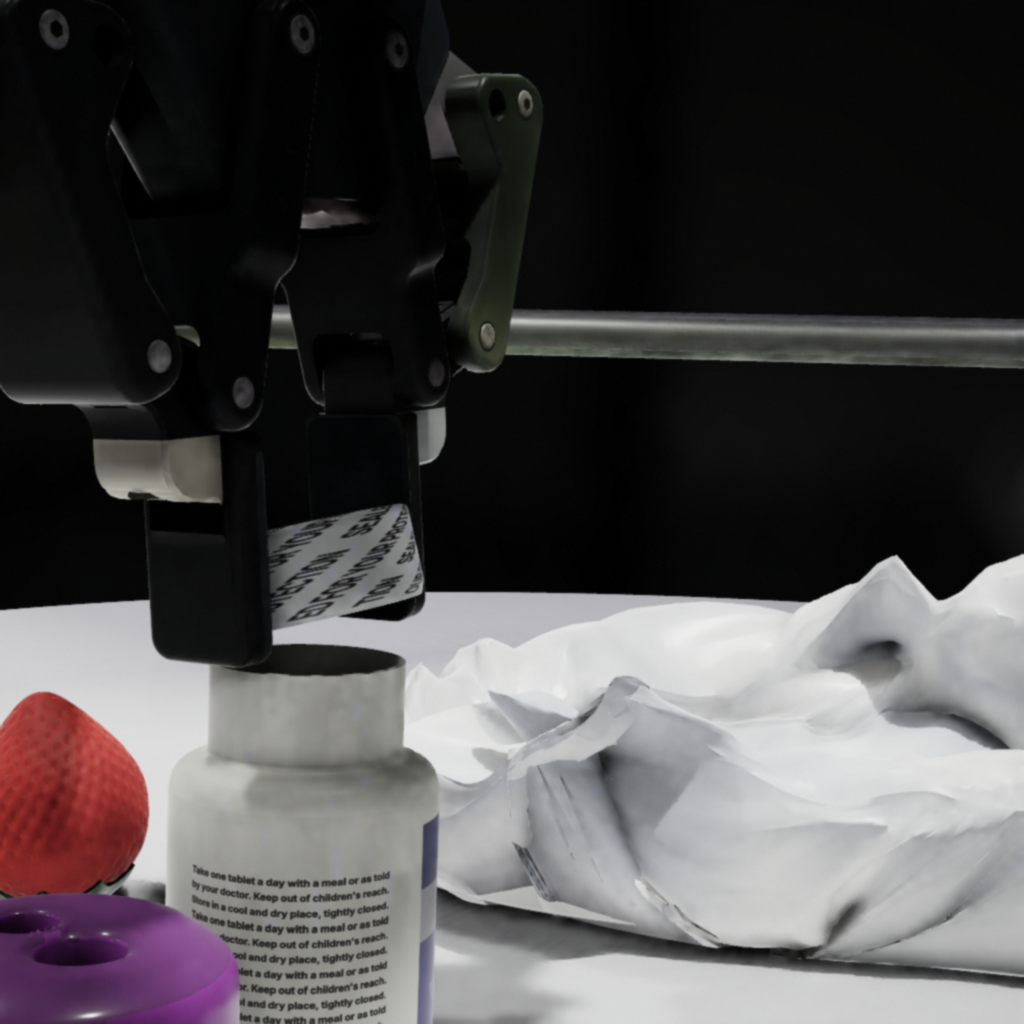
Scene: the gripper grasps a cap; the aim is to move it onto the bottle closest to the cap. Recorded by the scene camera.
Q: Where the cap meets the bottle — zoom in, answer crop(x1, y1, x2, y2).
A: crop(120, 450, 460, 790)
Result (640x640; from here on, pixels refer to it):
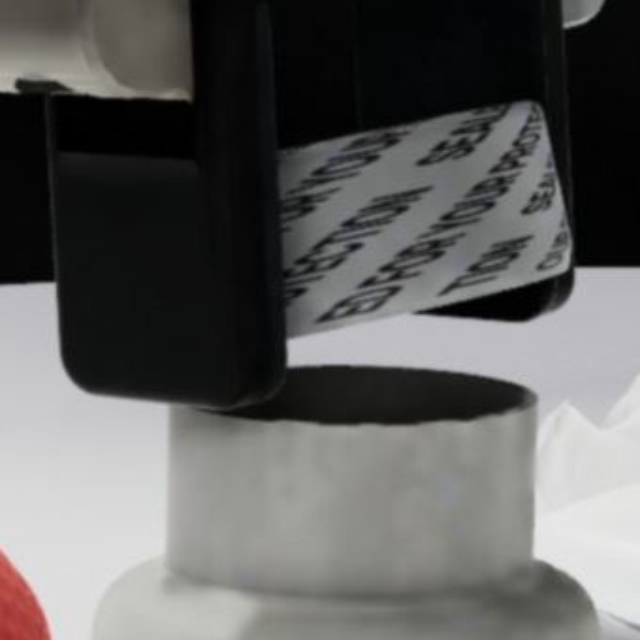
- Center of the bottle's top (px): [354, 394]
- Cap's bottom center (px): [367, 314]
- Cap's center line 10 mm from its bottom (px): [344, 209]
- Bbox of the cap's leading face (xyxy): [159, 268, 573, 362]
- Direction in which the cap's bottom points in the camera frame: [0.21, 0.98, 0.00]
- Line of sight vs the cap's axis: 88°
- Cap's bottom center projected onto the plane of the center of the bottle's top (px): [365, 384]
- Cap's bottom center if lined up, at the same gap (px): [356, 322]
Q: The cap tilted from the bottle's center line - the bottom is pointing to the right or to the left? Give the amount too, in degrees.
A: Right, 14°
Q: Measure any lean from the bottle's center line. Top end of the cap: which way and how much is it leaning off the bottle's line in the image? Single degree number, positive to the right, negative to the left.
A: -14°
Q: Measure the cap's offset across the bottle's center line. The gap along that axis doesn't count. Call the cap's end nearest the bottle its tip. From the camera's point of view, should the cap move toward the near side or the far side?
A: Toward the near side.
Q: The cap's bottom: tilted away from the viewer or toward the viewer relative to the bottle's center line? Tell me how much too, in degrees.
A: Toward, 6°
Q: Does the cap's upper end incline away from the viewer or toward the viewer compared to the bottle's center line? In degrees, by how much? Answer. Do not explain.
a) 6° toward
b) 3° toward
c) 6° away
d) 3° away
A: c
